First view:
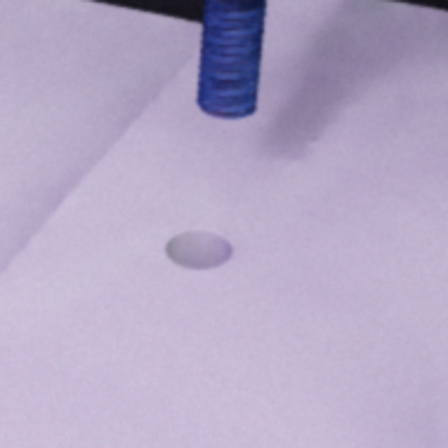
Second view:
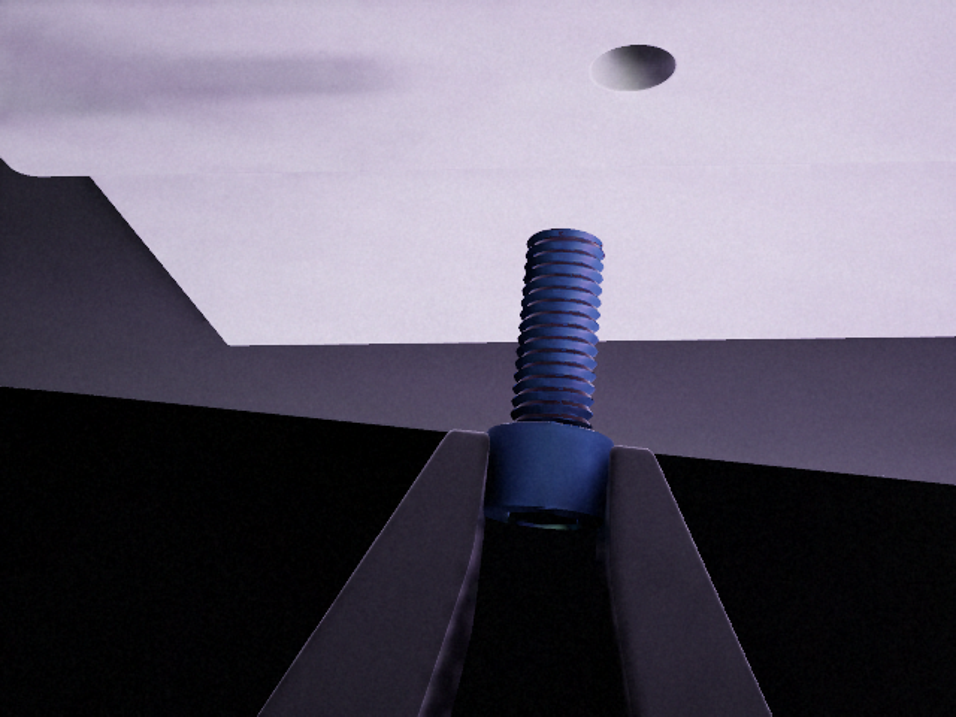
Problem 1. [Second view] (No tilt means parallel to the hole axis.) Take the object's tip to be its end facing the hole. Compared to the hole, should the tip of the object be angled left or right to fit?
Left.
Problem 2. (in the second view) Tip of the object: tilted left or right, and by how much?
Right by 6°
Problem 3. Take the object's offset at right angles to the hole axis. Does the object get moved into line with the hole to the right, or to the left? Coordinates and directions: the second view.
right
